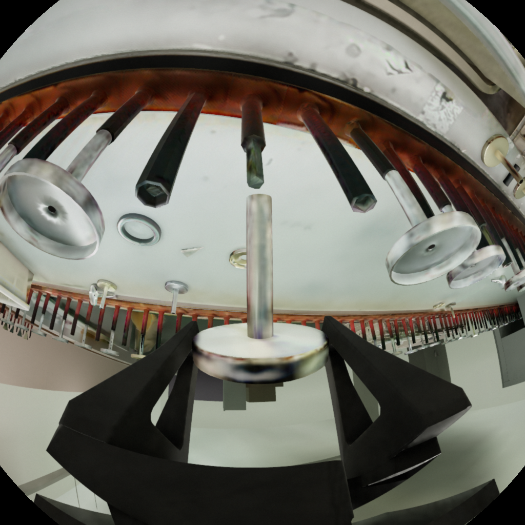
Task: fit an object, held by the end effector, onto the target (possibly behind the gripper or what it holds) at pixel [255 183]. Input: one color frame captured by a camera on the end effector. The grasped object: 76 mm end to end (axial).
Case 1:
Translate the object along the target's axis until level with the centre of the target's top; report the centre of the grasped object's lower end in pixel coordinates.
[258, 184]
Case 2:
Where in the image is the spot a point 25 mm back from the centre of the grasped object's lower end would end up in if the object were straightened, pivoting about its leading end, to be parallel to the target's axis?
[259, 238]
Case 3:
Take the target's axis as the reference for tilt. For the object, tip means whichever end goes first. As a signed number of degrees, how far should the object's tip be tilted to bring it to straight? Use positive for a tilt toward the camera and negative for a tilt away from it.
-28°
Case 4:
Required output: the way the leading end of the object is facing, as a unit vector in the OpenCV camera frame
[-0.01, -1.00, 0.05]
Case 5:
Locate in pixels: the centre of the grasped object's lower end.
[258, 198]
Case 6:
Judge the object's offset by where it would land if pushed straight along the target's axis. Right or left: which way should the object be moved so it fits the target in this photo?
left
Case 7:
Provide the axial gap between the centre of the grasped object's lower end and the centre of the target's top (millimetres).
10.2 mm
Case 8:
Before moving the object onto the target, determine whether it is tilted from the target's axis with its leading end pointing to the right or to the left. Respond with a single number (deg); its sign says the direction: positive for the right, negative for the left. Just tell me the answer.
1
